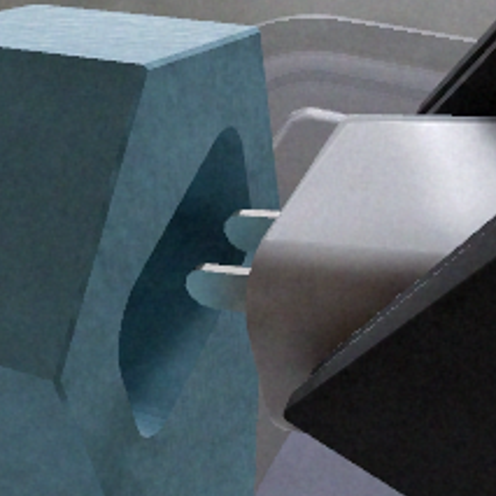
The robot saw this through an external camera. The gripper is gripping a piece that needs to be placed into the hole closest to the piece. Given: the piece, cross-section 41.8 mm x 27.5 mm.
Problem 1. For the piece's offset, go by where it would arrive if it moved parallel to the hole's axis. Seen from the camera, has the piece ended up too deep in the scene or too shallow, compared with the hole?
Too shallow

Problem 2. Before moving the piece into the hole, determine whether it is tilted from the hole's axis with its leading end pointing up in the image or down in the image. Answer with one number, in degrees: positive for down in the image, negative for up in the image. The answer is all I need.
+6

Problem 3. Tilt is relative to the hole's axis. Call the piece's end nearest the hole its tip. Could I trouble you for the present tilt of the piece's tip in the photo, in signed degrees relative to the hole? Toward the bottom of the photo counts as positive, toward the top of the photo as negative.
+6°

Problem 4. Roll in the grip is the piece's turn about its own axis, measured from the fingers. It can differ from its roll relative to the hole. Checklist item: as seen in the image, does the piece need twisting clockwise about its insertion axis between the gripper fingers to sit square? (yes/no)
No

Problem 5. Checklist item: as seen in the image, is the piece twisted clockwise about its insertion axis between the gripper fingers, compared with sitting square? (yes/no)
Yes

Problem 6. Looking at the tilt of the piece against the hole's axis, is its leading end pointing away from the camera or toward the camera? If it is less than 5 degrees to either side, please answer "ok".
away

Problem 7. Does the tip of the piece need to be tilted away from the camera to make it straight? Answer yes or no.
no

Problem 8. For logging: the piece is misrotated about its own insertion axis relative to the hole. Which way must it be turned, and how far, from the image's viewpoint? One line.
counterclockwise 10 degrees

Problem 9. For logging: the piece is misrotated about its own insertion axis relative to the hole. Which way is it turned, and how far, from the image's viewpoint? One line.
clockwise 10 degrees
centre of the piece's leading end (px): (207, 255)
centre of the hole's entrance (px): (192, 279)
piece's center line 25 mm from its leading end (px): (389, 273)
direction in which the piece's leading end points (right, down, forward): [-0.81, -0.09, 0.58]
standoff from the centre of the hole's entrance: 3.0 mm
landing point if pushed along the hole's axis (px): (187, 251)
